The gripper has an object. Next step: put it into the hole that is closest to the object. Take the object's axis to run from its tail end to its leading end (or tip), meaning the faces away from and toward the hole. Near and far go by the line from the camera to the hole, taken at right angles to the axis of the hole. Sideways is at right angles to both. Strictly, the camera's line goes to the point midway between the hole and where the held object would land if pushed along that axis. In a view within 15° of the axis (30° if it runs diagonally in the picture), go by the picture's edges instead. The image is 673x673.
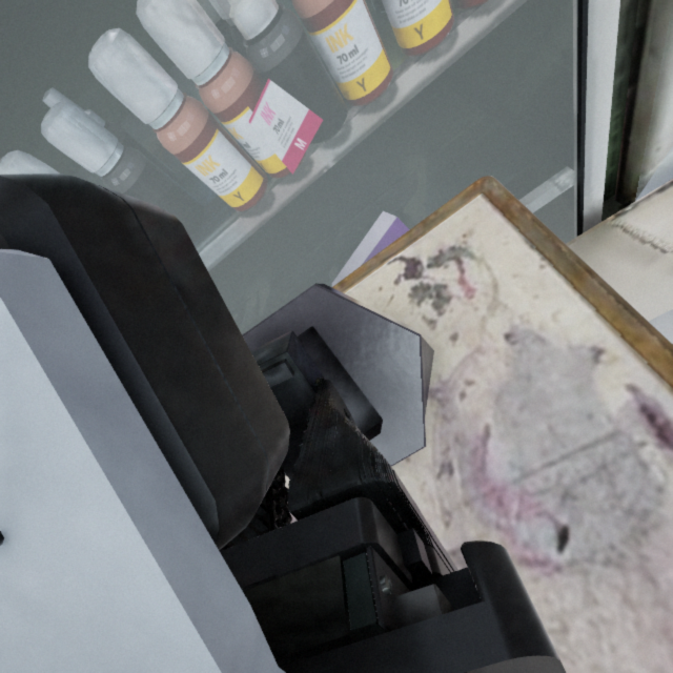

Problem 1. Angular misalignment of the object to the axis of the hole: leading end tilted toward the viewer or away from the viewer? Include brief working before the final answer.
Leading end at [299, 397]
20 mm back along its center line: [294, 426]
If it were straight, that would be at [288, 413]
The difference has a component of 8.5 px away from the viewer
At about 2.51 px/mm, that's 8.5 / 2.51 = 3.4 mm
Its tail end leans asin(3.4 / 20) = 10° that way, so its leading end points toward the viewer
Answer: toward
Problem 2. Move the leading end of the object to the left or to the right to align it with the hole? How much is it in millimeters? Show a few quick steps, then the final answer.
Leading end at [299, 397], hole at [324, 396]
Gap along the axis ≈ 8.4 mm
Pushed straight in, it lands at [303, 391]
Its miss has a component of 21.0 px to the left
Scale that way ≈ 2.22 px/mm
Offset = 21.0 / 2.22 = 9.5 mm
Answer: 9.5 mm right
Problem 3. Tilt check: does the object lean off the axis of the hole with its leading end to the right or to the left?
left
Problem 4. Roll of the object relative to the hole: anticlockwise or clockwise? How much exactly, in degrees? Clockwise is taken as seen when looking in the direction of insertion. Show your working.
Across its leading end, its midline runs from [269, 411] to [330, 383]
Matched to the hole, that would run from [271, 414] to [328, 379]
So it's rolled about 8° clockwise
Answer: 8 degrees clockwise
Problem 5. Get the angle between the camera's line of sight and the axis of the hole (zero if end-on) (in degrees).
19
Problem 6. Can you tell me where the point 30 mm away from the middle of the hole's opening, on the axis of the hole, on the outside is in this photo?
[313, 420]
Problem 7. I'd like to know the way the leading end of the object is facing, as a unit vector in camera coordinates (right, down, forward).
[-0.01, -0.39, 0.92]
